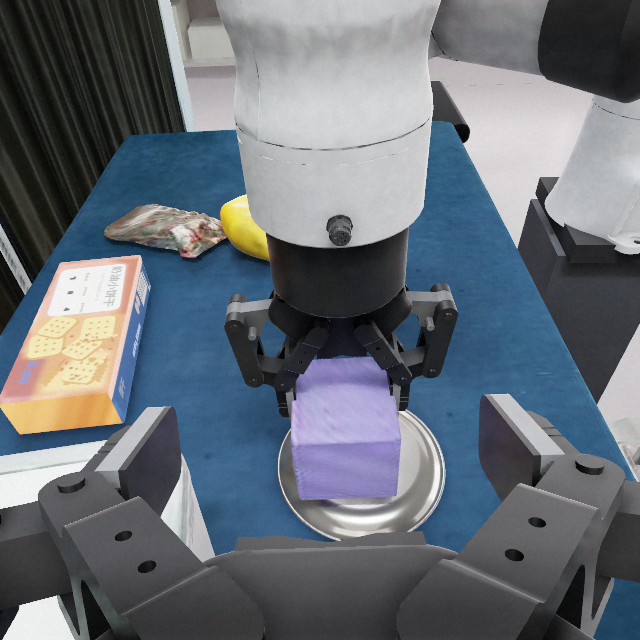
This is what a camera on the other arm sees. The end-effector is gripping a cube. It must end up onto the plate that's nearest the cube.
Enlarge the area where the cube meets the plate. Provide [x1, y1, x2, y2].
[210, 310, 540, 640]
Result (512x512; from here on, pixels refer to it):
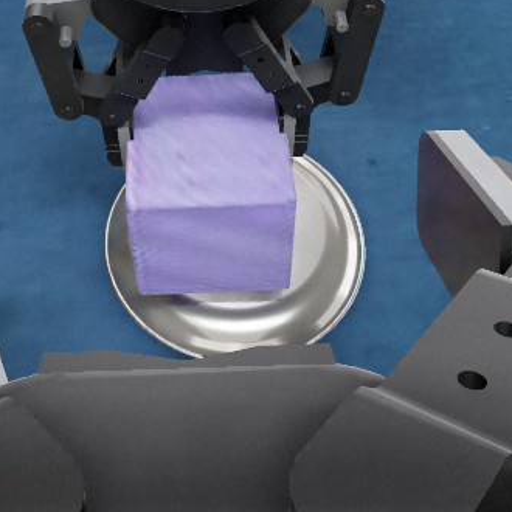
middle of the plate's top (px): [233, 222]
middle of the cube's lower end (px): [210, 225]
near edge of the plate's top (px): [233, 321]
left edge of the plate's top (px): [131, 218]
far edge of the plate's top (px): [234, 140]
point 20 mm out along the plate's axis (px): [234, 200]
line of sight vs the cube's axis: 33 degrees
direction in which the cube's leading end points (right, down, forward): [0.05, 0.74, 0.67]
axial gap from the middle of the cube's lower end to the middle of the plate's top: 24.8 mm
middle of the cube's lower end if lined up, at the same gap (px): [234, 195]
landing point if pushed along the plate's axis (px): [210, 252]
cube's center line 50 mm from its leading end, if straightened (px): [210, 163]

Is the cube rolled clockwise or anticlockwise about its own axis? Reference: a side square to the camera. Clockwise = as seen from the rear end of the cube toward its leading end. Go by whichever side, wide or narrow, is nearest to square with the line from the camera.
anticlockwise

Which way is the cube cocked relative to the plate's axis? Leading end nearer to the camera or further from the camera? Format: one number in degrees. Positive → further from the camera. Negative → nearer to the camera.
0

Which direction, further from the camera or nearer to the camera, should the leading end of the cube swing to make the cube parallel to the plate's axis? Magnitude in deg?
0 degrees

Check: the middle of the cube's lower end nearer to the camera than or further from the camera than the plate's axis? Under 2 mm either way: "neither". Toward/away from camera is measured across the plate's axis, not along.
nearer

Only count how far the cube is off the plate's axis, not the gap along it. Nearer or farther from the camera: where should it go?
farther
